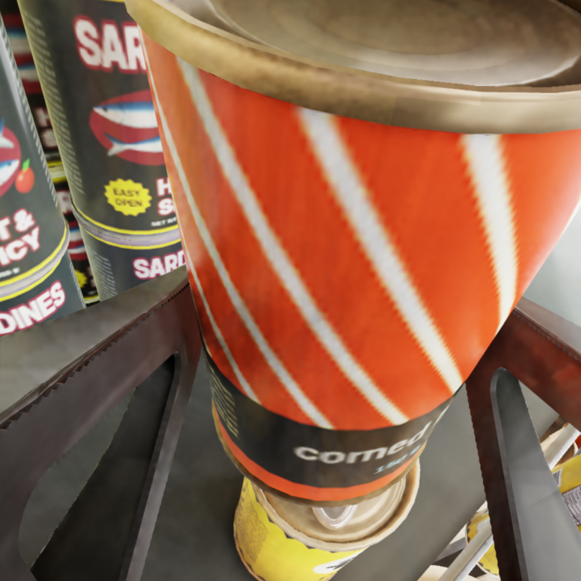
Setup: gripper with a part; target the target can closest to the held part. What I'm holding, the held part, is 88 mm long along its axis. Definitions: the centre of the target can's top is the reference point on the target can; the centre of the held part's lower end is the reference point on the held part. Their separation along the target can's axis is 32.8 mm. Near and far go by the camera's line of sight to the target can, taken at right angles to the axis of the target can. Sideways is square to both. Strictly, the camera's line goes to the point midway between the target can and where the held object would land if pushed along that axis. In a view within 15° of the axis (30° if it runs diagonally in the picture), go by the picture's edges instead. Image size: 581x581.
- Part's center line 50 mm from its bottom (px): [351, 247]
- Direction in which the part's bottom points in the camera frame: [-0.09, 0.63, 0.77]
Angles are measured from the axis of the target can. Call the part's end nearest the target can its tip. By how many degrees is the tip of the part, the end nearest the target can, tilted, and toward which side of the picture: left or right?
6° to the right
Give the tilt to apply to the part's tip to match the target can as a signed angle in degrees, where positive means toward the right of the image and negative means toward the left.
-6°
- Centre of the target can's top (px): [336, 451]
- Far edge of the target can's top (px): [368, 384]
